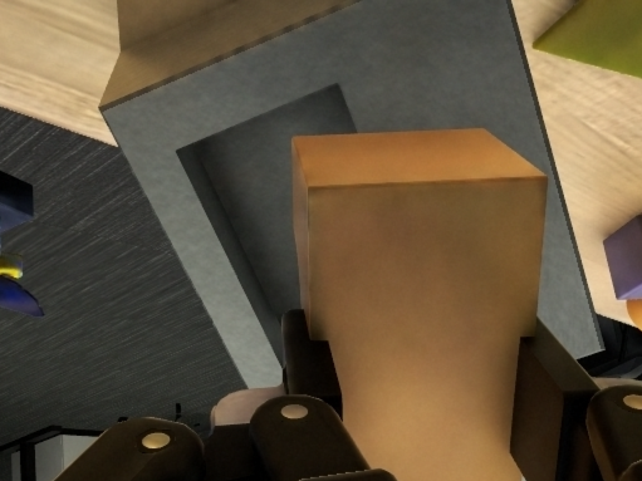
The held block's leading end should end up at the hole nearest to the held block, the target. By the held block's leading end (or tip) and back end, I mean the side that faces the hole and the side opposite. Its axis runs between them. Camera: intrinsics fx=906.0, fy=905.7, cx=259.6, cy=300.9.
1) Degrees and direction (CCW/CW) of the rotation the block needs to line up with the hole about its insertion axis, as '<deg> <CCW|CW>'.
21 CCW
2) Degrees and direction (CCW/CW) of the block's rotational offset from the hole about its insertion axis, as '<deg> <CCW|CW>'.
21 CW
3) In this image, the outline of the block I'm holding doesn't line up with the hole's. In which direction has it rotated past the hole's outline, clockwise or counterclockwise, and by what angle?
Clockwise, 21°.
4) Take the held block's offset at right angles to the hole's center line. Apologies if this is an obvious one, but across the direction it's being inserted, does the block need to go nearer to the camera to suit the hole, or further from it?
further
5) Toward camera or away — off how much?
2.0 mm toward the camera.
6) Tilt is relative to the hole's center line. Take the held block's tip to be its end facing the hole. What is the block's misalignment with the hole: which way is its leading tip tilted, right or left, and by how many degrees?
Left, 3 degrees
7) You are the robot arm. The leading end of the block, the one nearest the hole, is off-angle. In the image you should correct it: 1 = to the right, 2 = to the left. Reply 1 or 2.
1
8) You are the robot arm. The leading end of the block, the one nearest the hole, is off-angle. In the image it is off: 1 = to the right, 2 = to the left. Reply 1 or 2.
2
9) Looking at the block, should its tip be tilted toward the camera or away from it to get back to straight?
toward
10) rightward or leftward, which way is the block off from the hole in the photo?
rightward
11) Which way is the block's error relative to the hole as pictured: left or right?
Right
